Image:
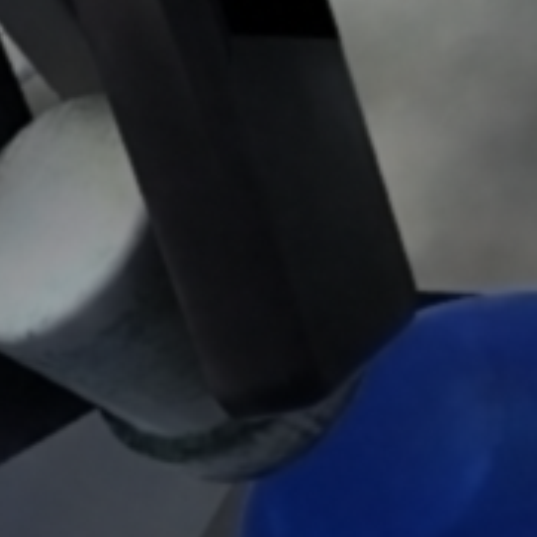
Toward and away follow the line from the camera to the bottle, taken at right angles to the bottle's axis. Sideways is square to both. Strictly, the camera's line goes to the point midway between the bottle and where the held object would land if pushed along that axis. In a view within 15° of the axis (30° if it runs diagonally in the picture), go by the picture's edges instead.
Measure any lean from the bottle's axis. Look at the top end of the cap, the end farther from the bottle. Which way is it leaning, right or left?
Left

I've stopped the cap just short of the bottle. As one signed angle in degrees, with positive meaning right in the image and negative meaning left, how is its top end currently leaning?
-11.1°

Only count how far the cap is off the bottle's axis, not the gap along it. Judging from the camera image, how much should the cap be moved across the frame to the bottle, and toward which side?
8 mm toward the right

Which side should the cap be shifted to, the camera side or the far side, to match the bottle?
The camera side, 5 mm.

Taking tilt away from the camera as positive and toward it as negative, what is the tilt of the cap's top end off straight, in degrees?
-14.4°

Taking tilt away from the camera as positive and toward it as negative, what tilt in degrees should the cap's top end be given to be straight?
+14.4°

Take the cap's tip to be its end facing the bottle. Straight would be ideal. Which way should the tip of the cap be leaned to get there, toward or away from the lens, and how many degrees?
Toward the lens, 14.4°
